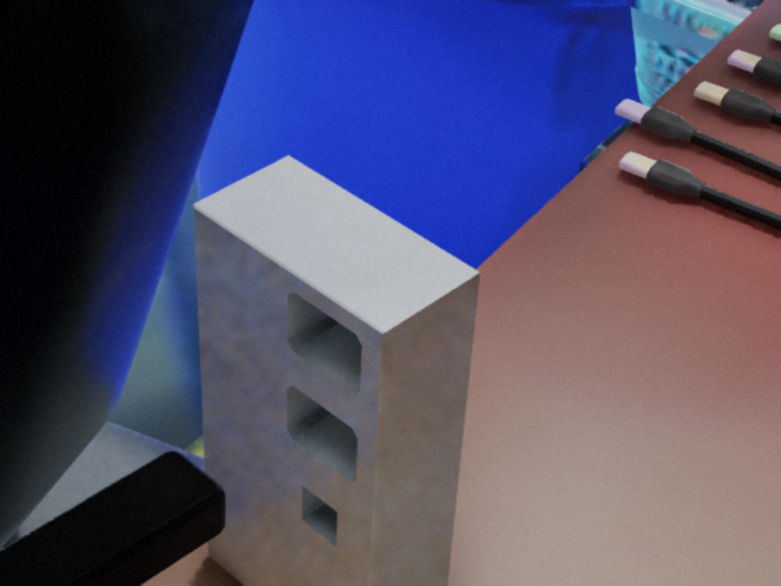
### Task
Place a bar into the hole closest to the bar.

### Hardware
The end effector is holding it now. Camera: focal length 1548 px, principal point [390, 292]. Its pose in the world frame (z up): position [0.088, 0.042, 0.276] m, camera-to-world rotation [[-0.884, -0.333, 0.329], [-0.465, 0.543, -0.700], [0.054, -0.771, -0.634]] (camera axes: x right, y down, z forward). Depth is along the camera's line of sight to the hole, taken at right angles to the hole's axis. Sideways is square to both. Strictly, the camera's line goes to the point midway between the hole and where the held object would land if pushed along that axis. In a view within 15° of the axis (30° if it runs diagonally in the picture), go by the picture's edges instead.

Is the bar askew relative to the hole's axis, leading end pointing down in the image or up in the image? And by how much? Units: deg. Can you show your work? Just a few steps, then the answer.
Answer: Leading end at [202, 486]
30 mm back along its center line: [67, 570]
If it were straight, that would be at [68, 573]
The difference has a component of 3.1 px up in the image
At about 5.84 px/mm, that's 3.1 / 5.84 = 0.5 mm
Its rear end leans asin(0.5 / 30) = 1° that way, so its leading end points down in the image
So: 1° down
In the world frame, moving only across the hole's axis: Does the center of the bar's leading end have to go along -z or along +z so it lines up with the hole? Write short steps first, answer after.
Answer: Move down in the image ≈ 4.0 mm, along [-0.78, 0.23, -0.59]
Move farther from the camera ≈ -0.1 mm, along [0.56, -0.17, -0.81]
z: 4.0 × -0.59 + -0.1 × -0.81 = -2.3 mm
So: -z
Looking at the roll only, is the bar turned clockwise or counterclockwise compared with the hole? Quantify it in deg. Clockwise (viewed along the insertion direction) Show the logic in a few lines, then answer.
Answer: Across its leading end, its midline runs from [175, 463] to [229, 509]
Matched to the hole, that would run from [175, 464] to [229, 508]
So it's rolled about 1° clockwise
So: 1° clockwise
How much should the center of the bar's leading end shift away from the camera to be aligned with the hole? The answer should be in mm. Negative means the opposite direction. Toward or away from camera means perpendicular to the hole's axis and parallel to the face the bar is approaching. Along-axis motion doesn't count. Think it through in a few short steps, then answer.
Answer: Leading end at [202, 486], hole at [321, 433]
Gap along the axis ≈ 27.0 mm
Pushed straight in, it lands at [309, 416]
Its miss has a component of 0.2 px farther from the camera
Scale that way ≈ 2.63 px/mm
Offset = 0.2 / 2.63 = 0.1 mm
So: -0.1
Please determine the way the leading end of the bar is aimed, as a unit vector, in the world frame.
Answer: [-0.29, -0.96, -0.02]
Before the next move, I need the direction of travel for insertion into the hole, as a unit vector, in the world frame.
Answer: [-0.28, -0.96, 0.00]
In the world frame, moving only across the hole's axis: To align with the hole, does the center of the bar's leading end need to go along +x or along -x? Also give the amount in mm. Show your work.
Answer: Move down in the image ≈ 4.0 mm, along [-0.78, 0.23, -0.59]
Move farther from the camera ≈ -0.1 mm, along [0.56, -0.17, -0.81]
x: 4.0 × -0.78 + -0.1 × 0.56 = -3.2 mm
So: 3.2 mm -x
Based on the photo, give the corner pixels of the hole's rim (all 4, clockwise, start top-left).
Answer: [287, 381], [358, 432], [355, 486], [286, 434]
